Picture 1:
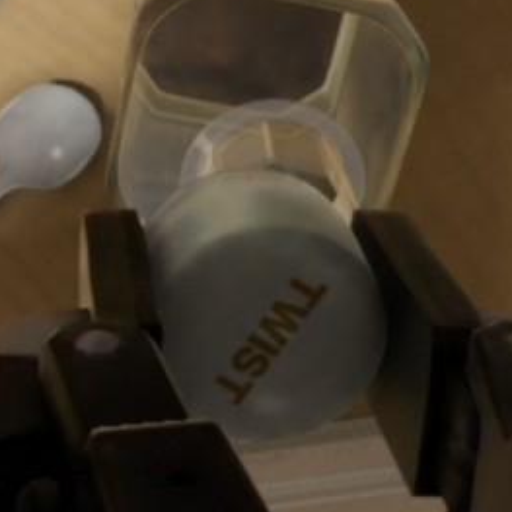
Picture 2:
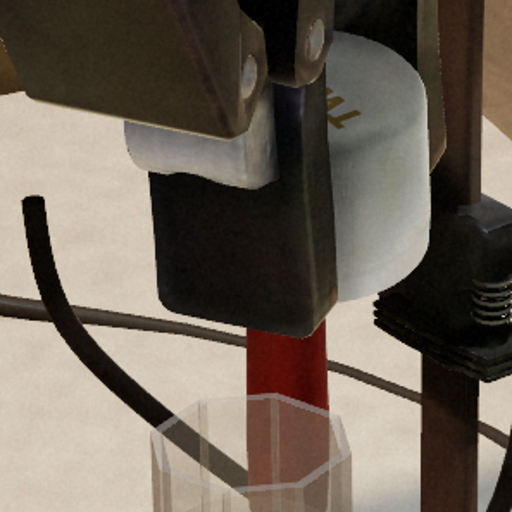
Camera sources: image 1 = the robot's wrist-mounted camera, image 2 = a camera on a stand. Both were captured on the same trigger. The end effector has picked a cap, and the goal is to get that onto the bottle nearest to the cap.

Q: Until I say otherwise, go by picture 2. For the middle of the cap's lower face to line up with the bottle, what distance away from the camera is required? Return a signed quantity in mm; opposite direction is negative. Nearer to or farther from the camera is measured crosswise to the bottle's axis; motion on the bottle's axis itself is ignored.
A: -5

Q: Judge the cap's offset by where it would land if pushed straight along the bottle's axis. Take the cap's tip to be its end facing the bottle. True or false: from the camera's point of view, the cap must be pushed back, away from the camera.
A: False

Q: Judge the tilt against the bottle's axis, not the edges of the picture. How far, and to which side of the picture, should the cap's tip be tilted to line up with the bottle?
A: 2° to the right

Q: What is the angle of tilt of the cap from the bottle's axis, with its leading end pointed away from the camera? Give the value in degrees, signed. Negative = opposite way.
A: 7

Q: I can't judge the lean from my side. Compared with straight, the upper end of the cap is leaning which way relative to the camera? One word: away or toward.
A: toward
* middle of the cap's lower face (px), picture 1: [241, 275]
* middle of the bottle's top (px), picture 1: [279, 231]
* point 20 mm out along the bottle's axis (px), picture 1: [288, 286]
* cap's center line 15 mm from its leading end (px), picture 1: [258, 318]
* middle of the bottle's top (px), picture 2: [250, 442]
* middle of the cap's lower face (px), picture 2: [305, 231]
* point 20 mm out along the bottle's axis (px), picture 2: [246, 305]
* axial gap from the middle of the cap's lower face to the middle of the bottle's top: 28 mm
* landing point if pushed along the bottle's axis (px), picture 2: [309, 422]
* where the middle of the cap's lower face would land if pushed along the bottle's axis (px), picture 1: [234, 200]

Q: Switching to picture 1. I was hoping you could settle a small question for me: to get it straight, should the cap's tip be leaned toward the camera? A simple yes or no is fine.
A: Yes

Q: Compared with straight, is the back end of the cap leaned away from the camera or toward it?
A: Toward the camera
